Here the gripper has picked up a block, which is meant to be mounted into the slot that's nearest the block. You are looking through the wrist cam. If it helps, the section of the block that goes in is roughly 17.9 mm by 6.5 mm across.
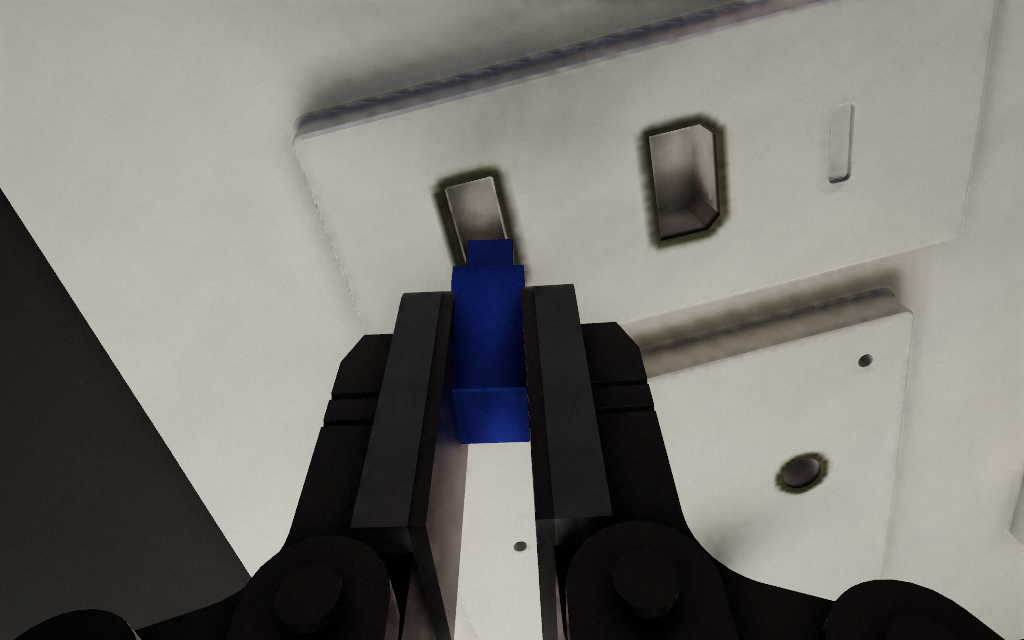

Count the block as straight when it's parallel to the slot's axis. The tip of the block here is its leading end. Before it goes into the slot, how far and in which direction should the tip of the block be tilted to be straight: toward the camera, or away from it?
6° away from the camera
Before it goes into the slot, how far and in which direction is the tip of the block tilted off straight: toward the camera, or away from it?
6° toward the camera
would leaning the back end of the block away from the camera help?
no
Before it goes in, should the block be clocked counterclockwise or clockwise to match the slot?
counterclockwise
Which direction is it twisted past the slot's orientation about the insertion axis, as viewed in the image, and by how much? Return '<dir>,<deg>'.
clockwise,8
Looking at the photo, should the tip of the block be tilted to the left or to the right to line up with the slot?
To the left.
